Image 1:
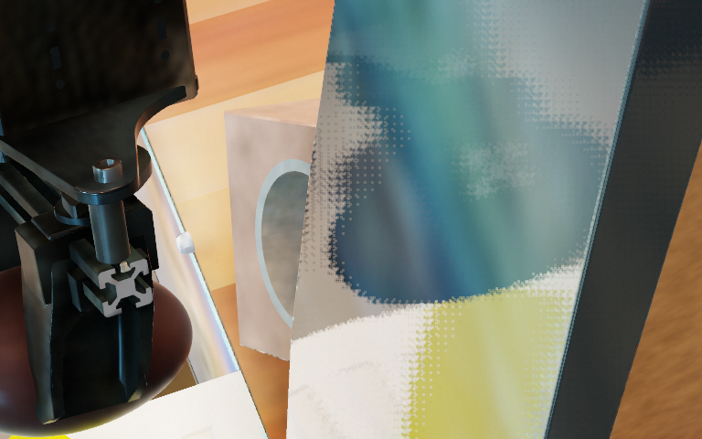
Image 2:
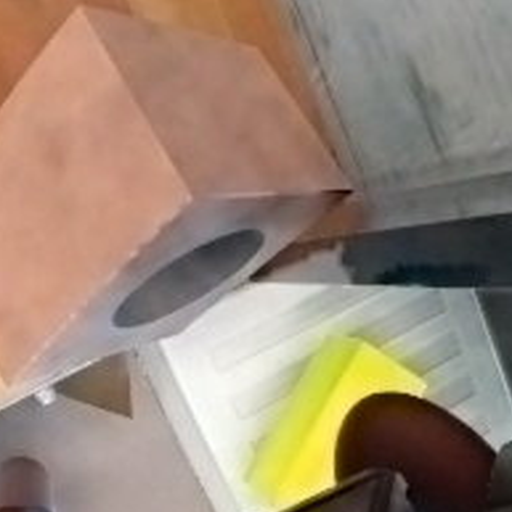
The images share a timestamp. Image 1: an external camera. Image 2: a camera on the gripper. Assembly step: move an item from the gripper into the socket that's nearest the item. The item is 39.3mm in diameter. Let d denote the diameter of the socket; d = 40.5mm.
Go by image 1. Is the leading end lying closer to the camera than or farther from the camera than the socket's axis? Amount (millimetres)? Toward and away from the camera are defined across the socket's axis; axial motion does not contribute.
Closer, 13.2 mm
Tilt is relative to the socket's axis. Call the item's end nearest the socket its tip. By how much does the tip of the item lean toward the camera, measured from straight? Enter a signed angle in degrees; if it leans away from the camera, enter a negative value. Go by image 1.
-2°
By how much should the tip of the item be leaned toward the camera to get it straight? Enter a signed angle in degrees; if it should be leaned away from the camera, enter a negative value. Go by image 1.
2°
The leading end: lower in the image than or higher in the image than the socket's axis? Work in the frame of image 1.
Lower
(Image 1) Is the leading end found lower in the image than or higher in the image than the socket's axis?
Lower
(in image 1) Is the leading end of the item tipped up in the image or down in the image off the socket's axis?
Down
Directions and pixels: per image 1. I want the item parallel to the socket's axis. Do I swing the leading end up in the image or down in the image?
Up
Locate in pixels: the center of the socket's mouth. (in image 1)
(302, 250)
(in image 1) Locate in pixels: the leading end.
(186, 328)
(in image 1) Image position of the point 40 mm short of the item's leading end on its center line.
(31, 351)
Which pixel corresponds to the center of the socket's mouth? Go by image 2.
(189, 280)
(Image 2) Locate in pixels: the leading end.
(361, 398)
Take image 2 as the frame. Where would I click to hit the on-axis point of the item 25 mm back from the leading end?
(421, 493)
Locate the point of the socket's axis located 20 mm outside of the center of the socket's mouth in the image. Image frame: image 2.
(234, 354)
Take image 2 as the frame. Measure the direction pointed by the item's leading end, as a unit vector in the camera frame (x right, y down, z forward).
[-0.53, -0.84, 0.13]
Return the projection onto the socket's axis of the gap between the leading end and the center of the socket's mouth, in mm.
43.5 mm
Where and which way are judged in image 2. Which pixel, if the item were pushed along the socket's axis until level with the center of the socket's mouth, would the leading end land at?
(259, 237)
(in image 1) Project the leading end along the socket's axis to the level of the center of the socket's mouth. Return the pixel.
(339, 296)
